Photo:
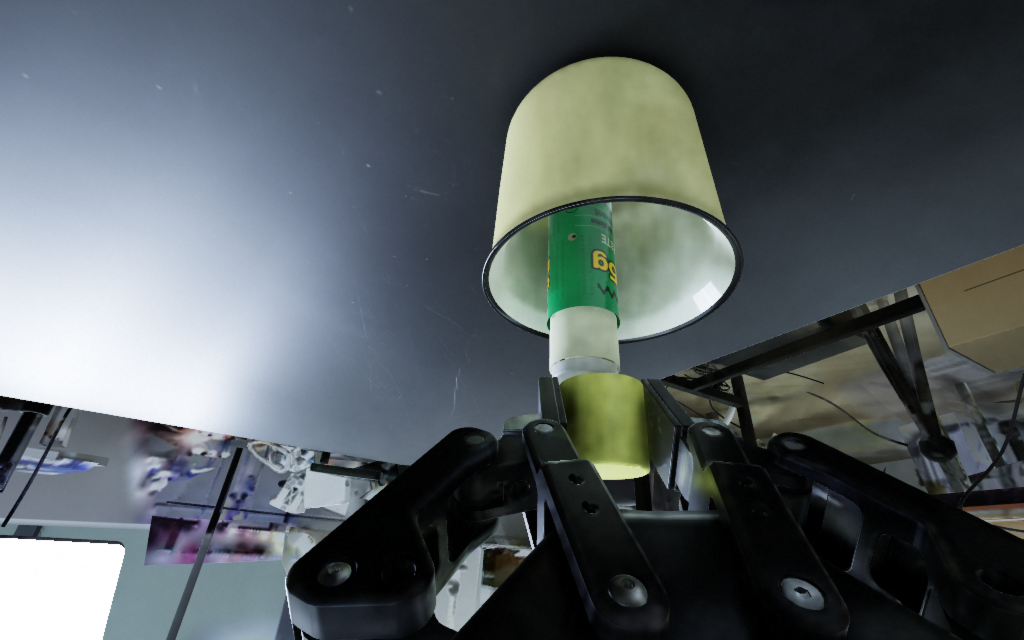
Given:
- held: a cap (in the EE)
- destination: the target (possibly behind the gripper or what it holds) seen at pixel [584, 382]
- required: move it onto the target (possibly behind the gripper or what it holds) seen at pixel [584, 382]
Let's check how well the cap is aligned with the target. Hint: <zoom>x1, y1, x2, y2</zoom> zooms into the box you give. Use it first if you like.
<zoom>490, 340, 700, 550</zoom>
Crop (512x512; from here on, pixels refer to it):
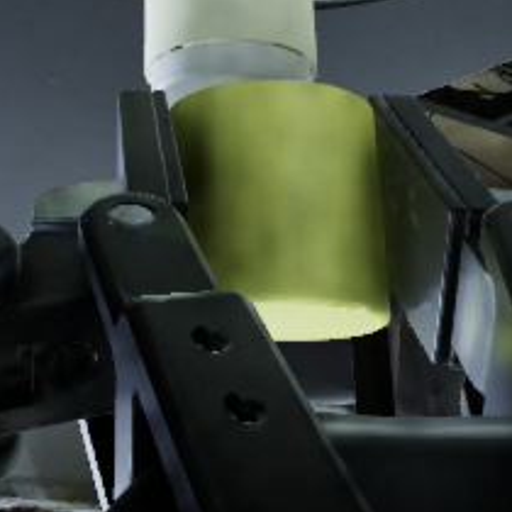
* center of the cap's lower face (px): [268, 116]

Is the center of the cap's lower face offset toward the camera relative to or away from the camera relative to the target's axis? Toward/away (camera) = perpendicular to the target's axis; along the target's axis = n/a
toward

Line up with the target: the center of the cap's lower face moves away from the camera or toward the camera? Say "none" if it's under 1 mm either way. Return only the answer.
away
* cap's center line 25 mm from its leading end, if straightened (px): [275, 287]
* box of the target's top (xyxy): [152, 73, 312, 132]
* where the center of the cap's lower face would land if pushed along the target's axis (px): [267, 90]
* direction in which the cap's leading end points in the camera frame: [0.05, -0.88, 0.47]
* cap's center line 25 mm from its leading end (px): [276, 288]
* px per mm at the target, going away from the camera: 2.4
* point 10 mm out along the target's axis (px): [232, 165]
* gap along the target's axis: 4 mm

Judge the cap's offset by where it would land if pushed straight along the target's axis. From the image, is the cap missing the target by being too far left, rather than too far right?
No

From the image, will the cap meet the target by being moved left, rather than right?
Yes
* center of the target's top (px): [231, 104]

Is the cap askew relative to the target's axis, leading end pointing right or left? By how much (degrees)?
0°
